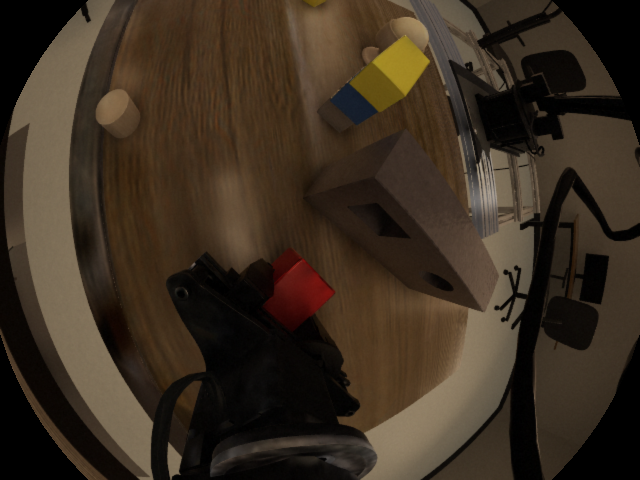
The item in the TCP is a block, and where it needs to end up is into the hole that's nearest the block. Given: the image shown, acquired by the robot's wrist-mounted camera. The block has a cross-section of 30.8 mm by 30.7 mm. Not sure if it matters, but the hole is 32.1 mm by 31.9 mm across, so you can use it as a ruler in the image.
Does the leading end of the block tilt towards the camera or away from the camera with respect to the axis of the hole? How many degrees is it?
towards, 1 degree
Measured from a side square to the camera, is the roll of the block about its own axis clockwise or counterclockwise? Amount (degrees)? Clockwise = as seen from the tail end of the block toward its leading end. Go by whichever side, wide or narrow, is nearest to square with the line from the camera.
clockwise, 24 degrees
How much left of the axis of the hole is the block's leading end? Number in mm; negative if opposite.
18
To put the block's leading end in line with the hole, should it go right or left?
right
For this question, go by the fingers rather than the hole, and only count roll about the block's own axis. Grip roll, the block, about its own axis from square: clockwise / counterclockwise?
clockwise
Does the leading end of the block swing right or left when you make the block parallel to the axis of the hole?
left
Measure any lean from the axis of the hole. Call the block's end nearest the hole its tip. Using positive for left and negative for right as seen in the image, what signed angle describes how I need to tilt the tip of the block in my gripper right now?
13°
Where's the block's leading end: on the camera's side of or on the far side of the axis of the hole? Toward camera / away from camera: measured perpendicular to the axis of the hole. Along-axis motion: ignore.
far side
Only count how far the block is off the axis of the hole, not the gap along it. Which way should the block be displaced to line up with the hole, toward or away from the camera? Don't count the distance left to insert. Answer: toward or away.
toward
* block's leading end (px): (312, 268)
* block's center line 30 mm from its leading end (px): (277, 301)
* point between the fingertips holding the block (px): (276, 298)
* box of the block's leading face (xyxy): [290, 245, 337, 292]
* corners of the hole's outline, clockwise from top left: (346, 206), (377, 202), (411, 238), (378, 235)
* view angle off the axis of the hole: 68 degrees
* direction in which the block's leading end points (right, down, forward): [0.72, -0.68, 0.13]
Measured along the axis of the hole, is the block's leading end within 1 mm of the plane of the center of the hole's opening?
no
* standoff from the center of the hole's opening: 44 mm
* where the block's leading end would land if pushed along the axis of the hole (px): (350, 211)
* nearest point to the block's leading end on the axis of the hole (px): (339, 284)
